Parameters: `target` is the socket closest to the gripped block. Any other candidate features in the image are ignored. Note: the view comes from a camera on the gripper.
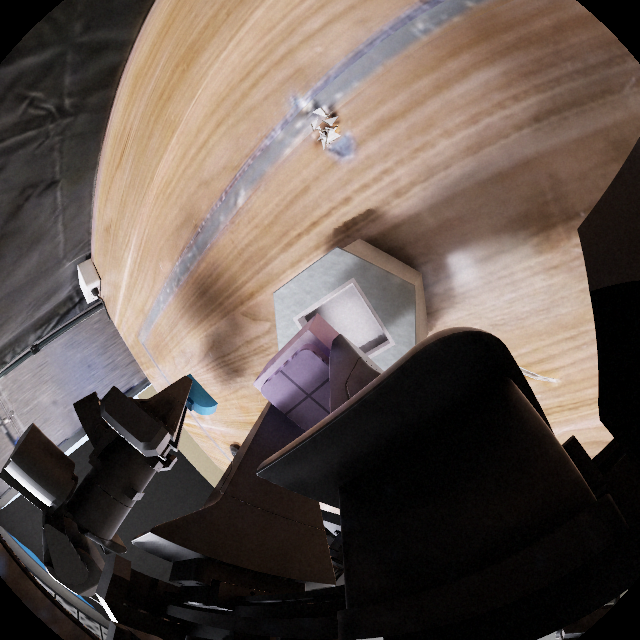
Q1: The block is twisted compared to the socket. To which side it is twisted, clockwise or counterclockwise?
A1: Counterclockwise
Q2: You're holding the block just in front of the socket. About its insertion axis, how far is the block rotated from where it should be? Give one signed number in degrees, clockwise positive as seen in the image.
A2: -10.7°
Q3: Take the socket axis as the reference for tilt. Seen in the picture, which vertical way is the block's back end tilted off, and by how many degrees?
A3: Down, 8.0°
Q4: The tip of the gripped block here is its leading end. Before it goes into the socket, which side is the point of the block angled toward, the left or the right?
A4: It's angled toward the left.
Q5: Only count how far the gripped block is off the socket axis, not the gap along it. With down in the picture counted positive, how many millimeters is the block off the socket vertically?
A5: 9.0 mm
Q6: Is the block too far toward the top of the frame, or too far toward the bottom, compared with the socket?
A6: Too far toward the bottom
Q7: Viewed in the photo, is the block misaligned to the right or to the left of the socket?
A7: Left
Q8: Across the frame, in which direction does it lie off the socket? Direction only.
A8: left
